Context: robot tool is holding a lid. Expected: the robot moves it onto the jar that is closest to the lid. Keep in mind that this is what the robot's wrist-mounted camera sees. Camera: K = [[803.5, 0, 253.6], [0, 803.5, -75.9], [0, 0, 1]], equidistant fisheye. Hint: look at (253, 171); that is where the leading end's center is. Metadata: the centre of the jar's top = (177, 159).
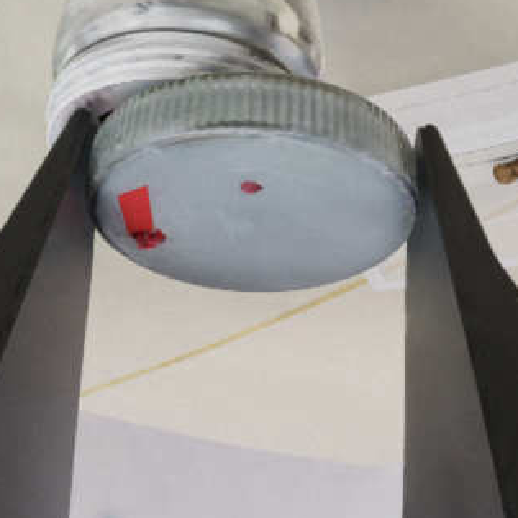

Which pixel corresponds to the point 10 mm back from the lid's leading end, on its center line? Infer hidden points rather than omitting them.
(251, 224)
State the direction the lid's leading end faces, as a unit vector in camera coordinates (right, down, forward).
[0.03, -0.63, 0.77]
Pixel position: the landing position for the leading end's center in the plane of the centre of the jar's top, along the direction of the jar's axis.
(253, 154)
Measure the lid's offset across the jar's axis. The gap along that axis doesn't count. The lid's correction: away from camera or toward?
Away from the camera.
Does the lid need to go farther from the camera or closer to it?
Farther from the camera, by 3 mm.
